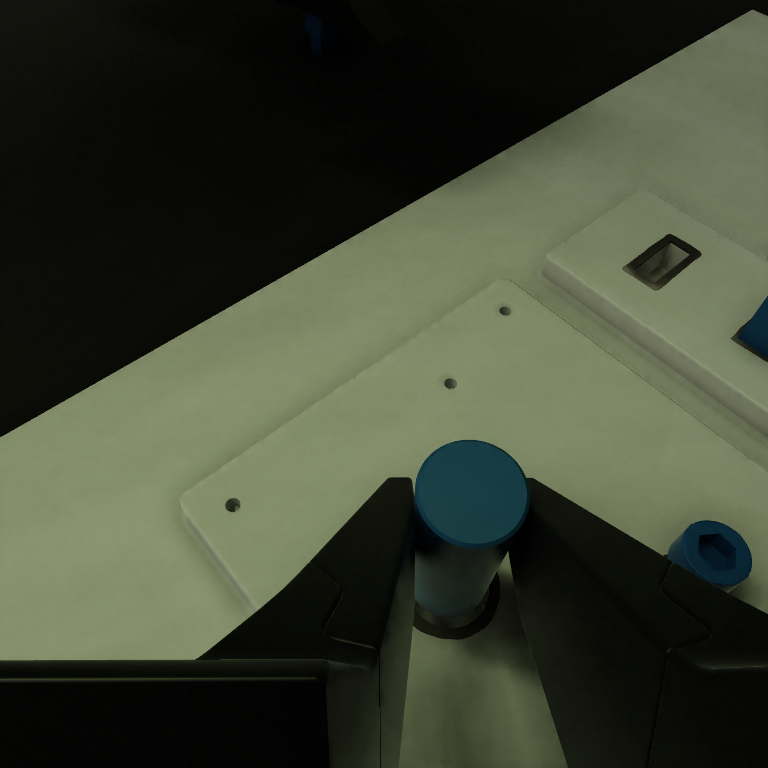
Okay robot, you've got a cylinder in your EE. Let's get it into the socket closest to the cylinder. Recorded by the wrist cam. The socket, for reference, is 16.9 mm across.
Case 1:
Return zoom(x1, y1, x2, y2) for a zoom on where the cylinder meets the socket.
zoom(300, 370, 560, 630)
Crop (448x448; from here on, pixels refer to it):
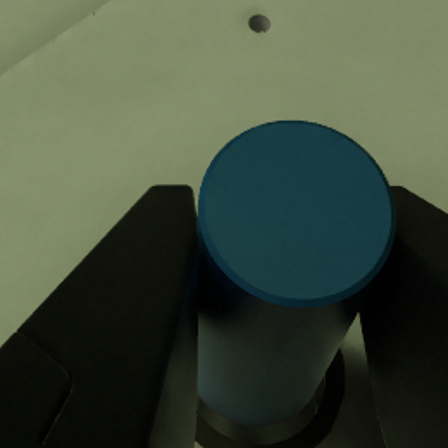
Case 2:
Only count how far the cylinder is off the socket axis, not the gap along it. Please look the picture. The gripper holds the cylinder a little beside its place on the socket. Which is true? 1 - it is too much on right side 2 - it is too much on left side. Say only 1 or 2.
2
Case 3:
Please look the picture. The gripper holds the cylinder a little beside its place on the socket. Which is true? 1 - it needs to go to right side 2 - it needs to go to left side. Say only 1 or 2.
1
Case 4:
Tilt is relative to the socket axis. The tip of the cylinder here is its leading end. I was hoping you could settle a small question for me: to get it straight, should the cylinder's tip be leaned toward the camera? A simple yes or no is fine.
Yes
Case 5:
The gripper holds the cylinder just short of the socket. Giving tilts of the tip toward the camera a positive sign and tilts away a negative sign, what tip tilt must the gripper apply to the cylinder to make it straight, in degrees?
+6°
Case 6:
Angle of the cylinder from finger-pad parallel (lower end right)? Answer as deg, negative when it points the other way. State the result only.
0
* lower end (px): [253, 356]
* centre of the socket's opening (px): [255, 372]
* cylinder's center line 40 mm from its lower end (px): [286, 244]
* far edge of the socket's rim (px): [273, 307]
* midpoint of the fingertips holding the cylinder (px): [256, 236]
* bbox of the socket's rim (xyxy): [185, 305, 324, 443]
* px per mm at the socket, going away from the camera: 8.0
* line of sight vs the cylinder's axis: 14 degrees
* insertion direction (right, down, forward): [-0.02, 0.58, 0.81]
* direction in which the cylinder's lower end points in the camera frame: [0.01, 0.50, 0.86]
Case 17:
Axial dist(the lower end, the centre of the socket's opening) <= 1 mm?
no
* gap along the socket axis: 4.6 mm
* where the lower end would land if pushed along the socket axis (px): [250, 369]
